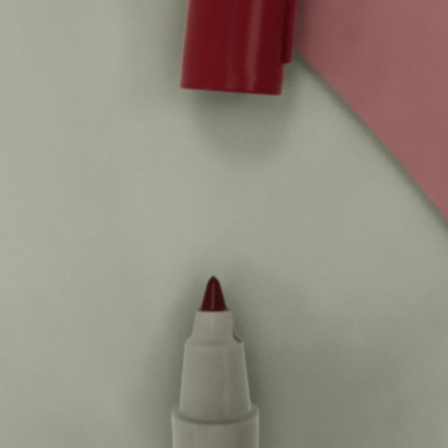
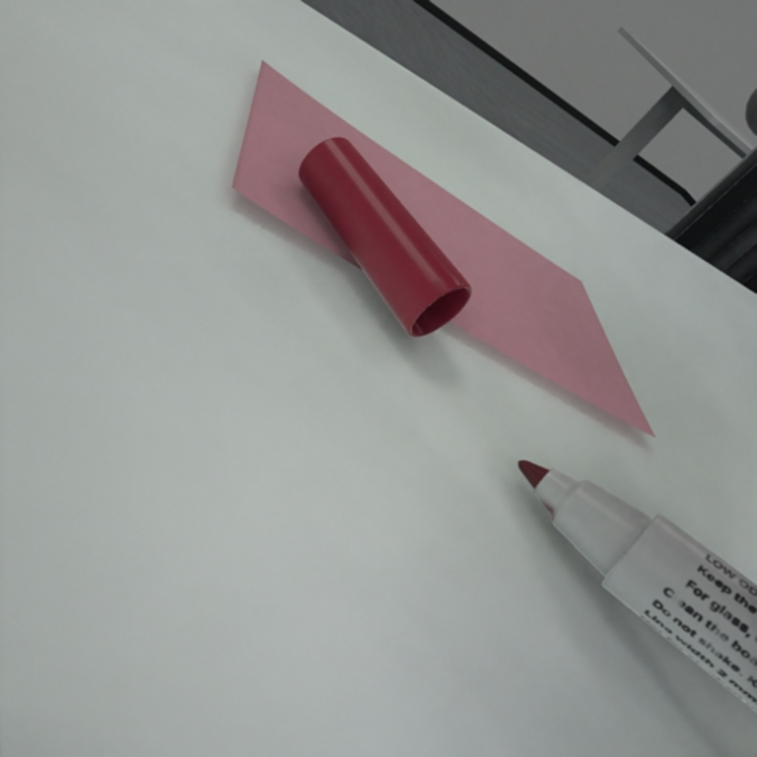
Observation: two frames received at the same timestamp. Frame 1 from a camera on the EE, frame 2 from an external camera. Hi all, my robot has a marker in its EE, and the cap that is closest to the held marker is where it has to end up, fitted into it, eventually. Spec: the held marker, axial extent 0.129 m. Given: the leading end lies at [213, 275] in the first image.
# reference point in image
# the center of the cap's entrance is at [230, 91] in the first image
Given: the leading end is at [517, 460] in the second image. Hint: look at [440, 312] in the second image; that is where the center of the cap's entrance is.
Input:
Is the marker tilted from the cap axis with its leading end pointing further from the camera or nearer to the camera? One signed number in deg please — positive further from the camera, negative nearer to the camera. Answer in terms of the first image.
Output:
15
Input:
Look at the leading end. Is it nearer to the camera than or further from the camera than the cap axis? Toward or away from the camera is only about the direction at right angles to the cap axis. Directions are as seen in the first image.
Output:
further
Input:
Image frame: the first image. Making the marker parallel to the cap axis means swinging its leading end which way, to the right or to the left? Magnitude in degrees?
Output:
right, 4°
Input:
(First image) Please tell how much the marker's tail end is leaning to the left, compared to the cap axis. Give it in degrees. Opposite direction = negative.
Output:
-4
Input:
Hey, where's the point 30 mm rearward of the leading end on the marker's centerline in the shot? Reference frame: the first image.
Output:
[215, 434]
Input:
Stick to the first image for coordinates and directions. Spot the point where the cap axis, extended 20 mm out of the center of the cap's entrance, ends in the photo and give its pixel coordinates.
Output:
[220, 216]
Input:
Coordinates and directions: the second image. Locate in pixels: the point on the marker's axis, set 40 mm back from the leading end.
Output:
[705, 607]
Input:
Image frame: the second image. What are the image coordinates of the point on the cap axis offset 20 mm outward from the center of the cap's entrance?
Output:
[501, 390]
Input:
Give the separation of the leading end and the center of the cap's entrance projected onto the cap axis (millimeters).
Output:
32.2 mm
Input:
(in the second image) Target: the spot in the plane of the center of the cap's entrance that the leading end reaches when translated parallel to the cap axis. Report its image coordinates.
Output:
[421, 332]
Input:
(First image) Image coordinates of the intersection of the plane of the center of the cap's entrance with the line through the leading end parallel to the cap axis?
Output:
[227, 91]
